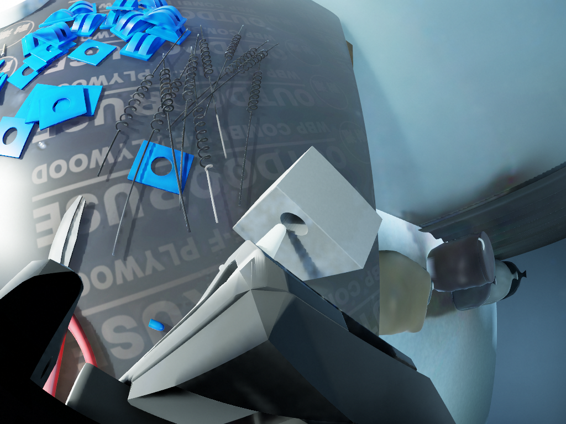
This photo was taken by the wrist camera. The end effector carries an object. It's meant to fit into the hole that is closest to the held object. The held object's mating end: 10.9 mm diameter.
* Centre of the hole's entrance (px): [293, 224]
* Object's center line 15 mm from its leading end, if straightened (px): [267, 247]
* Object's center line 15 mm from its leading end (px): [267, 247]
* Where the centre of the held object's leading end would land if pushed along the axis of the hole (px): [285, 222]
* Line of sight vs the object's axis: 59°
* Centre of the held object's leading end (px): [282, 226]
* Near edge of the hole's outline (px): [299, 217]

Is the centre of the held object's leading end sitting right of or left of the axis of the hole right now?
Left

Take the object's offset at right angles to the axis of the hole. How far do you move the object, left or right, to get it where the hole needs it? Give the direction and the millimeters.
4 mm right
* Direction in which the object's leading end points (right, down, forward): [0.50, -0.66, 0.56]
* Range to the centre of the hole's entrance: 12.6 cm
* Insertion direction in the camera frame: [0.51, -0.66, 0.56]
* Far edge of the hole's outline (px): [288, 230]

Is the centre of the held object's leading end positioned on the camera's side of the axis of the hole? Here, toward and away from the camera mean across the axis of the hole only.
No

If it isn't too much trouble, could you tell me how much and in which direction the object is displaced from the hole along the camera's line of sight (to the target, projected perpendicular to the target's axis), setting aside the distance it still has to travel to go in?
4 mm away from the camera
